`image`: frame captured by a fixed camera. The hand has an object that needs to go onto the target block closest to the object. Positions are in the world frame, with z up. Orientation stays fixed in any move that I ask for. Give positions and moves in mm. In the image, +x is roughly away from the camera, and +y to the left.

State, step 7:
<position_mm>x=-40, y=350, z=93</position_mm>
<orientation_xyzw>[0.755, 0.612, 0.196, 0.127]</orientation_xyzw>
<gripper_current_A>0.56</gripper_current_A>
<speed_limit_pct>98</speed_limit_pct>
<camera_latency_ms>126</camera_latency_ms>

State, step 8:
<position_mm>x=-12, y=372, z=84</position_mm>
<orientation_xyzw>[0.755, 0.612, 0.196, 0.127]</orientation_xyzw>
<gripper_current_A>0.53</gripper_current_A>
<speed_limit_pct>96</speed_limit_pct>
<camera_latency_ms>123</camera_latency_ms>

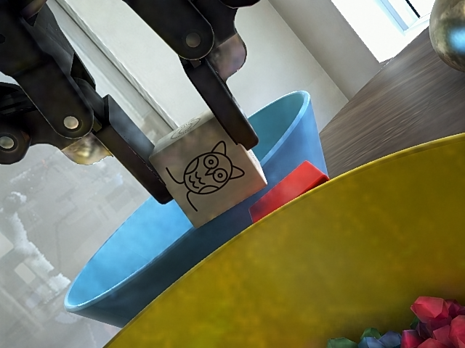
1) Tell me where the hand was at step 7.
x=-40, y=350, z=93

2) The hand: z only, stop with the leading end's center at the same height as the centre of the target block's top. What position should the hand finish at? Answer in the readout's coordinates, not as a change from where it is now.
x=-12, y=372, z=76

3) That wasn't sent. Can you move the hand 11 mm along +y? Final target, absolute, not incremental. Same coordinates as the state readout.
x=-12, y=383, z=84
